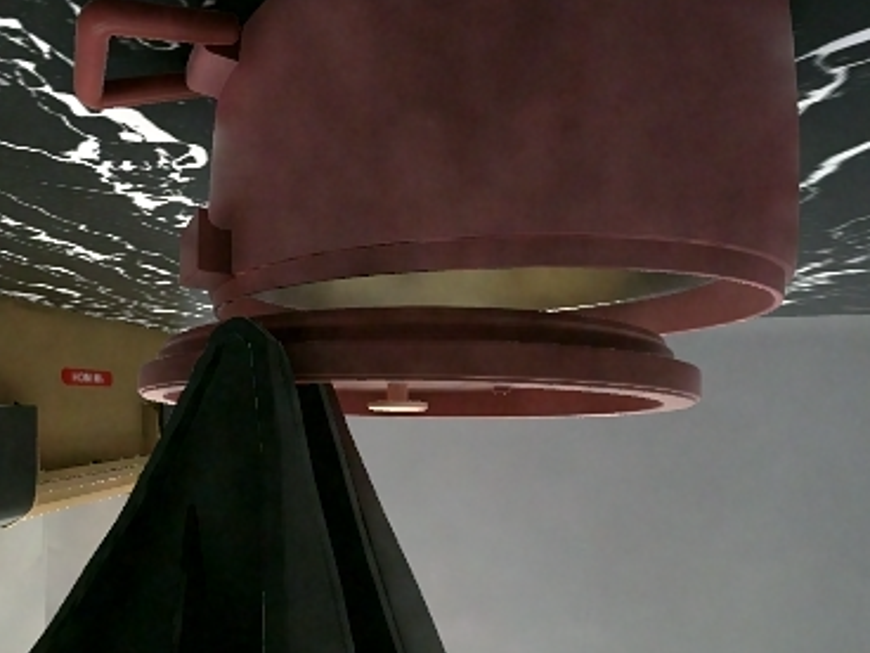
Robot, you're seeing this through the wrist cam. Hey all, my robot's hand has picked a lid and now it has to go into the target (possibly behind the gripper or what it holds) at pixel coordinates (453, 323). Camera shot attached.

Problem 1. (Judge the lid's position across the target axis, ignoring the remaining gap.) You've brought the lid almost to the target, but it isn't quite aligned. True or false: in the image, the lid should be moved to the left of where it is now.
False
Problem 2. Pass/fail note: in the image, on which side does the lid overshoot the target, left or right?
Left
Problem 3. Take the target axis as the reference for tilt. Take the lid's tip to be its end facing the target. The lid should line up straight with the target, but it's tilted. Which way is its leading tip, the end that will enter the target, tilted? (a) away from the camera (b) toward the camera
a
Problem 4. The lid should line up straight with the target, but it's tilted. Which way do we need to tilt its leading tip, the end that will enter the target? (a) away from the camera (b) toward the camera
b
